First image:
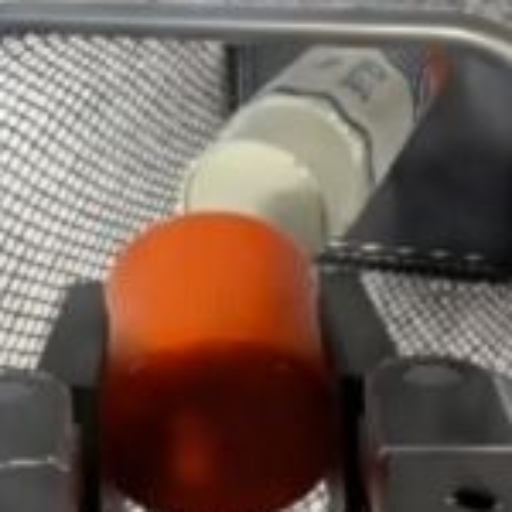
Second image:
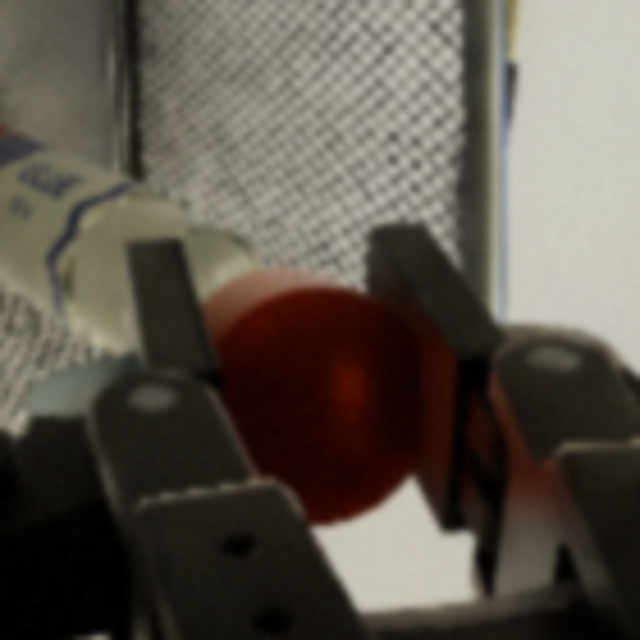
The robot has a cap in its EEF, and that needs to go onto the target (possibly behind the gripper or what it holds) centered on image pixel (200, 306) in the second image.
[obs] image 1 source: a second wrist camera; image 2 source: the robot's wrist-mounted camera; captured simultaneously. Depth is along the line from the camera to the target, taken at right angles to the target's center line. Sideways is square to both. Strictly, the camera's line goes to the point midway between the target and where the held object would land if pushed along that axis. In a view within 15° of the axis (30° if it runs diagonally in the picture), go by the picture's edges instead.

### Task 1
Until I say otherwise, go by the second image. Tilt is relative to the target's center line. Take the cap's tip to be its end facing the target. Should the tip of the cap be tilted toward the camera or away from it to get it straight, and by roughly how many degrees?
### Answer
Toward the camera, 23.3°

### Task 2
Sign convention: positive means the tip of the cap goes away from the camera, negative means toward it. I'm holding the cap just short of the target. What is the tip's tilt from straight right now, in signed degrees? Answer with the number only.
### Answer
23.3

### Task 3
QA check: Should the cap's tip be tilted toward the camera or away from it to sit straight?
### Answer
The tip should be tilted 23.3° toward the camera.

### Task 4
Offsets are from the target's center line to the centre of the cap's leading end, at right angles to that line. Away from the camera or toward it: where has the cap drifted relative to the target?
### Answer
Toward it

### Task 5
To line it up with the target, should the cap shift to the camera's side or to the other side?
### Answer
the other side

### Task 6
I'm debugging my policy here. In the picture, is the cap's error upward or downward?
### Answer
Downward
